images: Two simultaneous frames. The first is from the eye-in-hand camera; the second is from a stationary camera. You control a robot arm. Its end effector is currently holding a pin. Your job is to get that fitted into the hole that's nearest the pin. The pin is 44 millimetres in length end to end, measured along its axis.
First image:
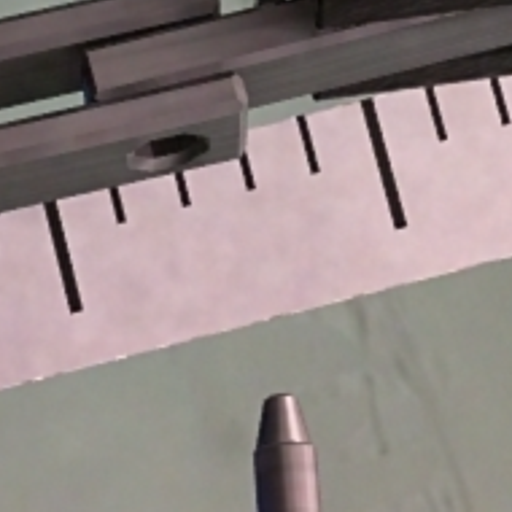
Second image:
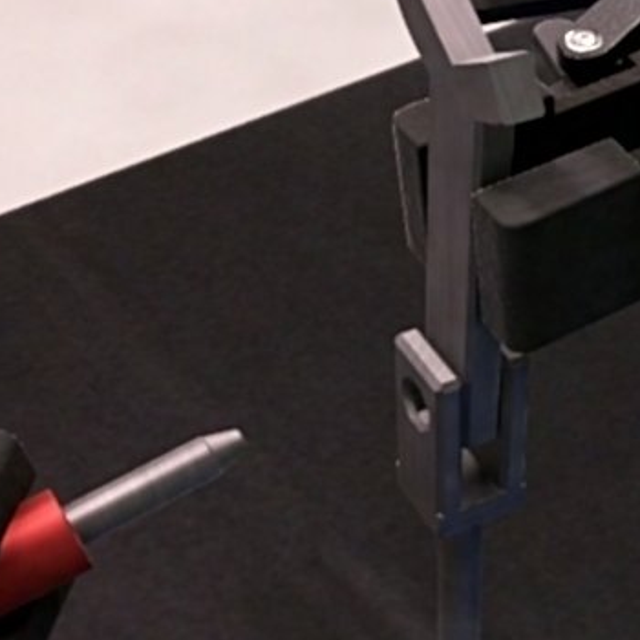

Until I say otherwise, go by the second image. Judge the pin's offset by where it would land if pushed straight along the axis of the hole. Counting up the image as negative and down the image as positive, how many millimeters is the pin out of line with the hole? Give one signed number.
-3 mm
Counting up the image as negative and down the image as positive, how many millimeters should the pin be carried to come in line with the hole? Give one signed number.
+3 mm
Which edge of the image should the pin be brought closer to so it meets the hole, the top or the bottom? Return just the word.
bottom
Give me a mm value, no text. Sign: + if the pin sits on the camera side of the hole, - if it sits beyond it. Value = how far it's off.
2
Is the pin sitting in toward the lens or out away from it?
in
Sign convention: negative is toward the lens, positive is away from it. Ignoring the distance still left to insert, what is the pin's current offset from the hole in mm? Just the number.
-2
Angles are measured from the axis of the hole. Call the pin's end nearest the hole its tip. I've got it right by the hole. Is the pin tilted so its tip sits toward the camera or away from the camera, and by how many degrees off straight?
Tip toward the camera, 6°
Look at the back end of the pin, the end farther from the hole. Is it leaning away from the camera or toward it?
Away
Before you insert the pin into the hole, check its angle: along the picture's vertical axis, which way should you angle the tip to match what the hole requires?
Down
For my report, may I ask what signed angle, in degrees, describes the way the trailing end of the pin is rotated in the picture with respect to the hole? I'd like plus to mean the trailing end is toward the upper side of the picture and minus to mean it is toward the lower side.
-8°
